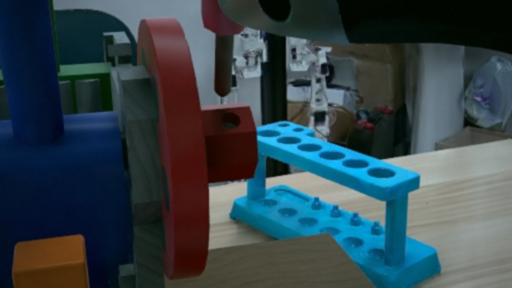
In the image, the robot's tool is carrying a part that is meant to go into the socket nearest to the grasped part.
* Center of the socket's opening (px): (230, 120)
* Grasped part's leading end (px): (222, 93)
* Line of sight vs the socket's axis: 38 degrees
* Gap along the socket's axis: 1.3 mm
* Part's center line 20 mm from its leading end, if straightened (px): (230, 46)
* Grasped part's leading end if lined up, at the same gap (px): (230, 117)
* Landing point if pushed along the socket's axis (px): (222, 95)

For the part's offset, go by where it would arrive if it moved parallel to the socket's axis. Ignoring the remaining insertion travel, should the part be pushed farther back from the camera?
No.

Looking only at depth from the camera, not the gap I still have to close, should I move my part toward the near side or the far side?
Toward the near side.

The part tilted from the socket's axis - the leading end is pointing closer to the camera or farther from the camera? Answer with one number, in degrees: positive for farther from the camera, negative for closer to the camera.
1

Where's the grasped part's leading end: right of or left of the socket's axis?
Left

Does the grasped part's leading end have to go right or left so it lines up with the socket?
Right
